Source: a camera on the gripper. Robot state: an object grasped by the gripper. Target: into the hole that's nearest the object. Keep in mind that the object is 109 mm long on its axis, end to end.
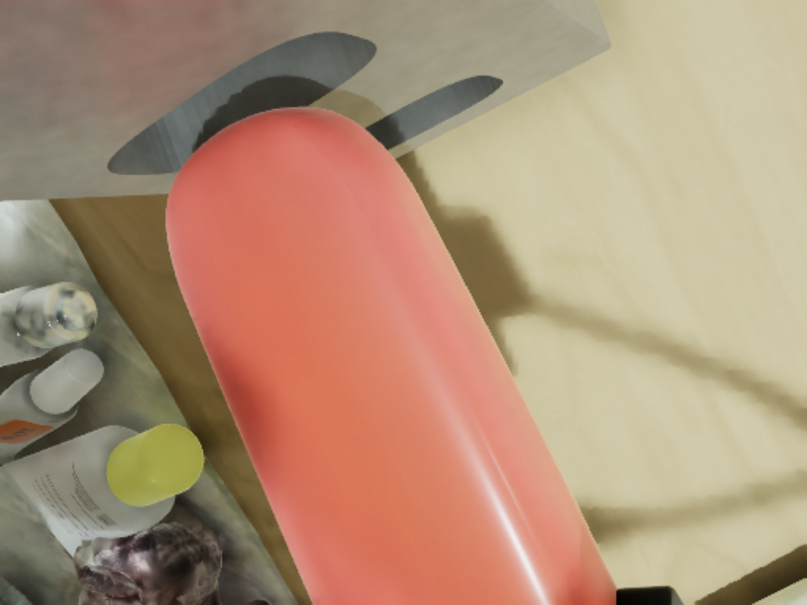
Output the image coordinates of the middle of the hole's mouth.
x=237, y=113

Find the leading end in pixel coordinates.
x=239, y=127

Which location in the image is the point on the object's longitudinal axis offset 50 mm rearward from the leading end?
x=403, y=481

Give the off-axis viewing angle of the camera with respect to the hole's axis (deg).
71 degrees

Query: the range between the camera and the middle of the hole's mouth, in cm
9.7 cm

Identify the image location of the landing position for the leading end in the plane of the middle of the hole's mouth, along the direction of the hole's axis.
x=231, y=104

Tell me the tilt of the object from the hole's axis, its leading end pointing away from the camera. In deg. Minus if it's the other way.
-5

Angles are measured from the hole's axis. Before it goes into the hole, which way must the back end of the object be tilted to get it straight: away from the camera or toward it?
The back end must be tilted 5° toward the camera.

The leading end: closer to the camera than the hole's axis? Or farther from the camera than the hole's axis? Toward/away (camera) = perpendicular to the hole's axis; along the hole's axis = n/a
closer

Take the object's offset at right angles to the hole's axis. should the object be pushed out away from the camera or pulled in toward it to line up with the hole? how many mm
pushed out away from the camera, 4 mm

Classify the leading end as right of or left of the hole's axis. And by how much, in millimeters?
0 mm

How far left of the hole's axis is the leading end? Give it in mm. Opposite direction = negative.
0
